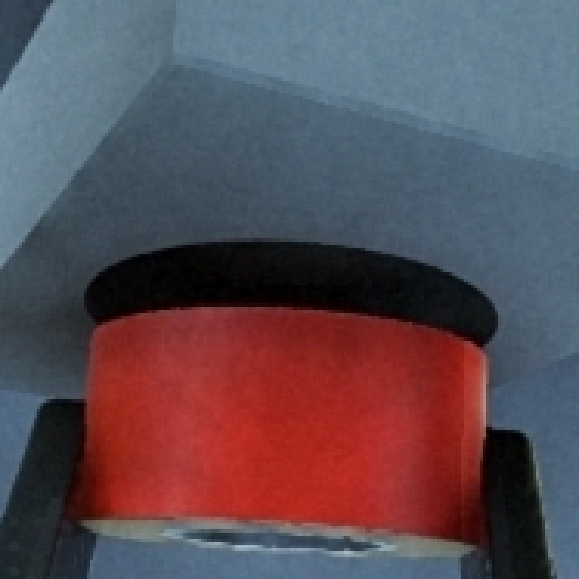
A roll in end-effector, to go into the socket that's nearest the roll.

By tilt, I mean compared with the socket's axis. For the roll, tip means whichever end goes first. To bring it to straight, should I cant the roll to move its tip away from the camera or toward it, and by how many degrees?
Tip away from the camera, 6°
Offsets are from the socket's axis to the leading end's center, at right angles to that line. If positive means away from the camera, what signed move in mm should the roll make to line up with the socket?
-5.2 mm
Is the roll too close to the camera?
No.
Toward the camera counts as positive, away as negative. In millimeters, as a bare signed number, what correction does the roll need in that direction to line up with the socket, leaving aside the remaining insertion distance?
5.2
